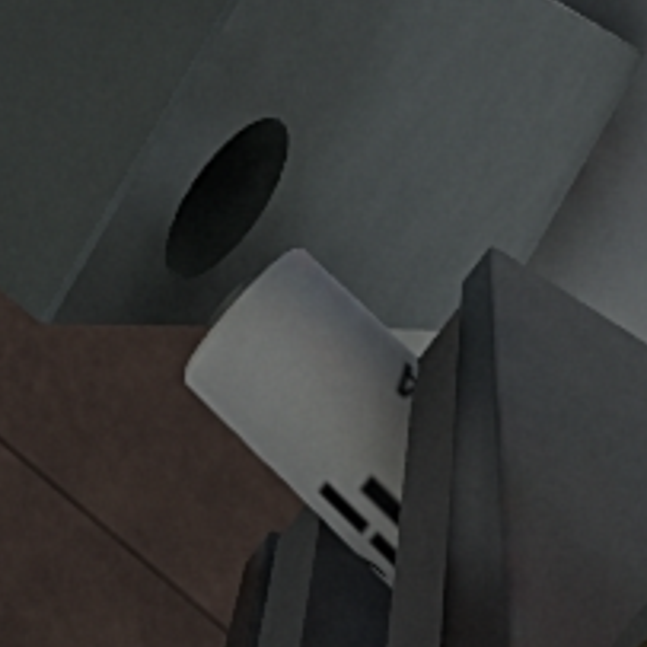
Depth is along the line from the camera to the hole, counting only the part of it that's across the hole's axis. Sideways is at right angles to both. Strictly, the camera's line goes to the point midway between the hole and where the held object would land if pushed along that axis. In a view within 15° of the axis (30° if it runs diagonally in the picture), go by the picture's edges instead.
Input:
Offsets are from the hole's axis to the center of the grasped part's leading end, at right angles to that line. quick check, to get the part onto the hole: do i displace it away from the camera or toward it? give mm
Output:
toward the camera, 3.9 mm

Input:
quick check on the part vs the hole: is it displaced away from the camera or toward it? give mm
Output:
away from the camera, 3.9 mm

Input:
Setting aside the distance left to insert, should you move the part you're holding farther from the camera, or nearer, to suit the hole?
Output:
Nearer

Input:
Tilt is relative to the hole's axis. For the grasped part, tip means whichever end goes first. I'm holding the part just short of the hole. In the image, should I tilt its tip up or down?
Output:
Down

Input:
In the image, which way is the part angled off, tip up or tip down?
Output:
Tip up

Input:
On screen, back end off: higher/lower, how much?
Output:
Lower, 7°

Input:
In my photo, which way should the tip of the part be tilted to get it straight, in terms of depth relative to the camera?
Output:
Away from the camera

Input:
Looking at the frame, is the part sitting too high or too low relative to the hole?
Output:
Too low

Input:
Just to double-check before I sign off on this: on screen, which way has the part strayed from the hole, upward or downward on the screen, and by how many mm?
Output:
Downward, 6.4 mm

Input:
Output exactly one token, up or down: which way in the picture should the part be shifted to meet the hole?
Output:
up
